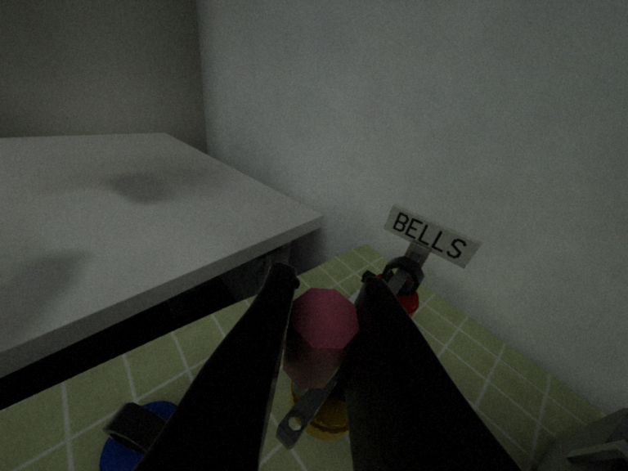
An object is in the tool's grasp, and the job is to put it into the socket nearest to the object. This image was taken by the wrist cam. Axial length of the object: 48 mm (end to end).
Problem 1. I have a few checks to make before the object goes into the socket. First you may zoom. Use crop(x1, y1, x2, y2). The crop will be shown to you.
crop(230, 321, 380, 471)
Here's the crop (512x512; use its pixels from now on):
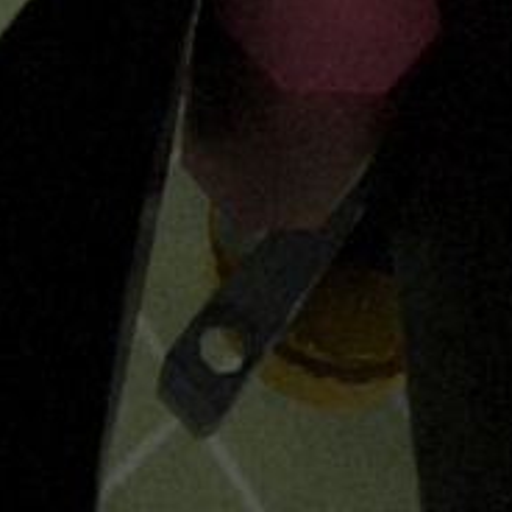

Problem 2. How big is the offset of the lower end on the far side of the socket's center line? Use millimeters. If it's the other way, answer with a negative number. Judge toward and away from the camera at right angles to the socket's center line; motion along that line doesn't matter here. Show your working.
Lower end at (233, 241), socket at (225, 338)
Gap along the axis ≈ 28.8 mm
Pushed straight in, it lands at (200, 348)
Its miss has a component of 19.3 px closer to the camera
Scale that way ≈ 9.74 px/mm
Offset = 19.3 / 9.74 = 2.0 mm
Answer: -2.0

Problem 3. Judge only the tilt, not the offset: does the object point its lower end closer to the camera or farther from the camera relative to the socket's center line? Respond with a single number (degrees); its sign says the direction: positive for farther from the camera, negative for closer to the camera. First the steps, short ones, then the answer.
Lower end at (233, 241)
30 mm back along its center line: (281, 104)
If it were straight, that would be at (283, 75)
The difference has a component of 26.9 px closer to the camera
At about 11.6 px/mm, that's 26.9 / 11.6 = 2.3 mm
Its upper end leans asin(2.3 / 30) = 4° that way, so its lower end points farther from the camera
Answer: 4
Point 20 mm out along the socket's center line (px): (249, 268)
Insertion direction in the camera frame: [-0.17, 0.81, 0.56]
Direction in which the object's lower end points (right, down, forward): [-0.17, 0.76, 0.63]
